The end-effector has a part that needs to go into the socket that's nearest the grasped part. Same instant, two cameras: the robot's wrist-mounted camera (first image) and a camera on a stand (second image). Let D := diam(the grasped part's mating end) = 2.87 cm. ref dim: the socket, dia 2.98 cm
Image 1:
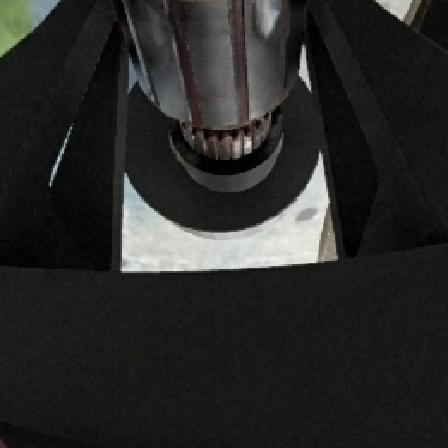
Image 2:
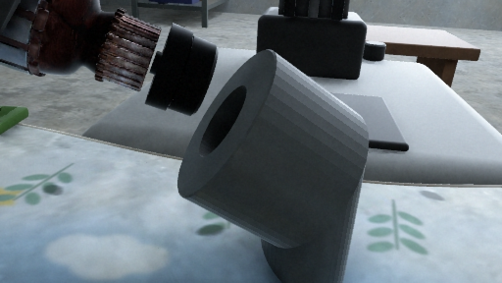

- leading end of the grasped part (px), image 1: (229, 149)
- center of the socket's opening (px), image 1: (219, 132)
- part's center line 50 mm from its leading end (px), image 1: (218, 56)
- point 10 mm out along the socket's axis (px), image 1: (217, 124)
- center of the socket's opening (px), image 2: (222, 120)
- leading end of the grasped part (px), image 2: (205, 81)
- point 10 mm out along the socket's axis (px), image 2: (198, 105)
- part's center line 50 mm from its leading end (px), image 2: (56, 24)
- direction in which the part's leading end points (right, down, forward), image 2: [0.90, 0.32, 0.29]
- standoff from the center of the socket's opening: 12 mm
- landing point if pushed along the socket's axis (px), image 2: (234, 100)
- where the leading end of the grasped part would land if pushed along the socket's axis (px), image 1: (230, 157)
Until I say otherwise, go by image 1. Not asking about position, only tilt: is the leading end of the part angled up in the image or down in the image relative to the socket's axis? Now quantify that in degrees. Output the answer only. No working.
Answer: down, 12°
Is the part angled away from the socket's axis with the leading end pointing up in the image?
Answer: no
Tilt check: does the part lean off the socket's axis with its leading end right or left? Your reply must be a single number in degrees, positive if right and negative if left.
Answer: +1
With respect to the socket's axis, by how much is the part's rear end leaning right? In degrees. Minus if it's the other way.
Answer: -1
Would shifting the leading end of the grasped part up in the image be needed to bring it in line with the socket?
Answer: yes
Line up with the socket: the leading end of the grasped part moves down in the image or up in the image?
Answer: up
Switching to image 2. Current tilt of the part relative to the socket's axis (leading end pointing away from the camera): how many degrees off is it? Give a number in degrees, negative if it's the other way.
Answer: -3
